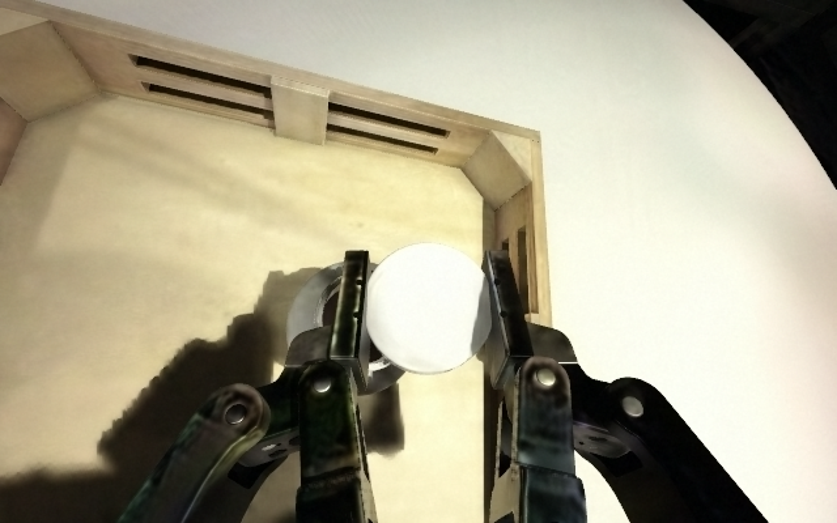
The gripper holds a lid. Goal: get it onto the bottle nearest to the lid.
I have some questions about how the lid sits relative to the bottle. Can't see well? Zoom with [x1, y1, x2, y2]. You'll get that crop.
[270, 180, 590, 500]
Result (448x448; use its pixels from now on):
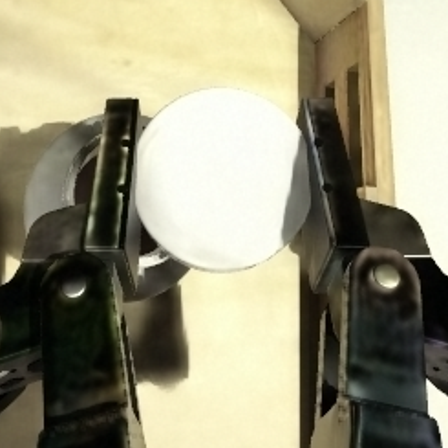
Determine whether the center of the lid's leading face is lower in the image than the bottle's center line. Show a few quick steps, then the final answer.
Leading end at [220, 183], bottle at [139, 192]
Gap along the axis ≈ 14.2 mm
Pushed straight on, it lands at [203, 190]
Its miss has a component of 4.0 px toward the top of the picture
Scale that way ≈ 3.95 px/mm
Offset = 4.0 / 3.95 = 1.0 mm
=> No
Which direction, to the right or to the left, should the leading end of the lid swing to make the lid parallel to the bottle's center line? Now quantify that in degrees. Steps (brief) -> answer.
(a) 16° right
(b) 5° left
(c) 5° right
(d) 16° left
Leading end at [220, 183]
10 mm back along its center line: [222, 174]
If it were straight, that would be at [234, 176]
The difference has a component of 11.9 px to the left
At about 4.39 px/mm, that's 11.9 / 4.39 = 2.7 mm
Its back end leans asin(2.7 / 10) = 16° that way, so its leading end points to the right
=> d
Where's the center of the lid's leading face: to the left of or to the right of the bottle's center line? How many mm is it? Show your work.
Leading end at [220, 183], bottle at [139, 192]
Gap along the axis ≈ 14.2 mm
Pushed straight on, it lands at [203, 190]
Its miss has a component of 64.2 px to the right
Scale that way ≈ 3.84 px/mm
Offset = 64.2 / 3.84 = 16.7 mm
=> Right, 16.7 mm
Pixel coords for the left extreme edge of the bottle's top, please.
[66, 189]
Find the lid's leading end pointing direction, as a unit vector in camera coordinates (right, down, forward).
[-0.02, 0.32, 0.95]
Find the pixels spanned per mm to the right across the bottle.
4.0
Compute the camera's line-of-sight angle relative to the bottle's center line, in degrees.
12°
